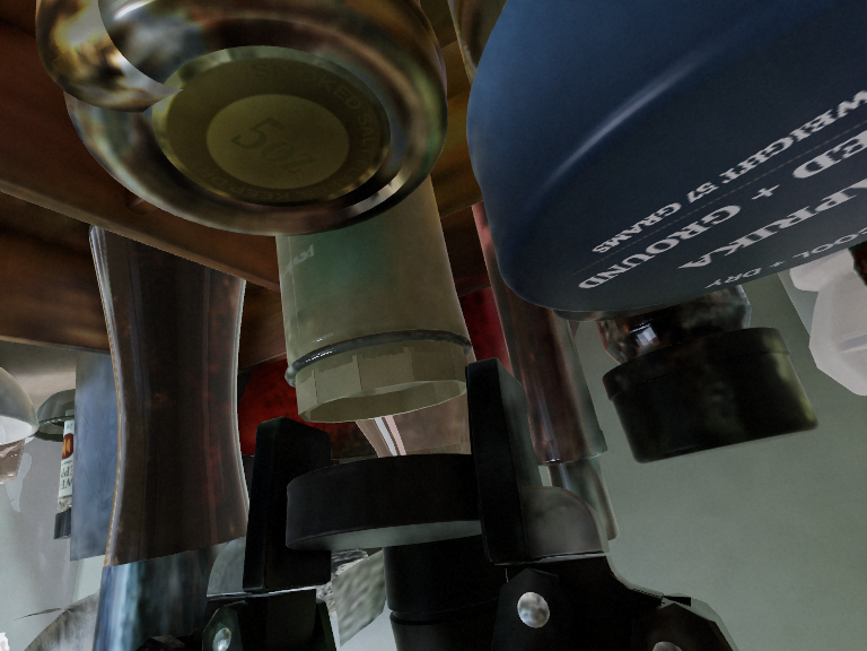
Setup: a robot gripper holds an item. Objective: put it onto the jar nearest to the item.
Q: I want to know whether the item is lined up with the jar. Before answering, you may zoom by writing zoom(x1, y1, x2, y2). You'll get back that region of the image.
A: zoom(230, 210, 660, 640)
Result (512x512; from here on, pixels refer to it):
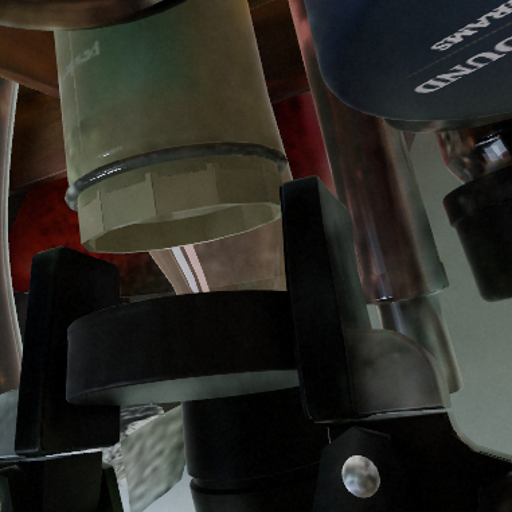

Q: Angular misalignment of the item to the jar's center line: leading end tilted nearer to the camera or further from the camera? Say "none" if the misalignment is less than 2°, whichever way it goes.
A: Further

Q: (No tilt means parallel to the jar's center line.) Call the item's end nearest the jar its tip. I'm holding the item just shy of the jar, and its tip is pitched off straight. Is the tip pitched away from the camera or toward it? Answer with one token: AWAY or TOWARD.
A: AWAY

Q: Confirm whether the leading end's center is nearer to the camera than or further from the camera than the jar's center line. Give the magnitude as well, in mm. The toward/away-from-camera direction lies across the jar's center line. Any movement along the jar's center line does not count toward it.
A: Nearer, 6 mm

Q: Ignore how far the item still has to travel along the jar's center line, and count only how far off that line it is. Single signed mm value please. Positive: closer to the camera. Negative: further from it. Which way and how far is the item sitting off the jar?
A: 6

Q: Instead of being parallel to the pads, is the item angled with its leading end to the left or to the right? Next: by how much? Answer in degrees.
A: 0°

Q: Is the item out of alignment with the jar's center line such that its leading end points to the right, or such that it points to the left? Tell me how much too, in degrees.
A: Right, 6°

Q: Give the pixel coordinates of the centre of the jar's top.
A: (187, 230)

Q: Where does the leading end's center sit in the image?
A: (202, 322)

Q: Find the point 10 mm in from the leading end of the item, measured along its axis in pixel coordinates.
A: (205, 378)

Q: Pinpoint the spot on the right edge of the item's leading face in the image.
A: (329, 310)

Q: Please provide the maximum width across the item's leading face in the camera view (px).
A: 263 px

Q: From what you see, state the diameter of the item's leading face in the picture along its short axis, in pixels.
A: 50 px

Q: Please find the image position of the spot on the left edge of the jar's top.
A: (82, 249)

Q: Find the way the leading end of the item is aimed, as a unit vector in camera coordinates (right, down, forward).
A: [-0.10, -0.88, 0.47]

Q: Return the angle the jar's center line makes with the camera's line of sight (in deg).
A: 80°

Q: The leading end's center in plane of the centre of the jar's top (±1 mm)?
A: No

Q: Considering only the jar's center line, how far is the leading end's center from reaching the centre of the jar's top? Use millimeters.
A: 19 mm

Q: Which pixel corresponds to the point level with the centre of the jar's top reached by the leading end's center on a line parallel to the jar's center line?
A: (186, 225)

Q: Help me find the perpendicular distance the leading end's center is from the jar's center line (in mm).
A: 6 mm
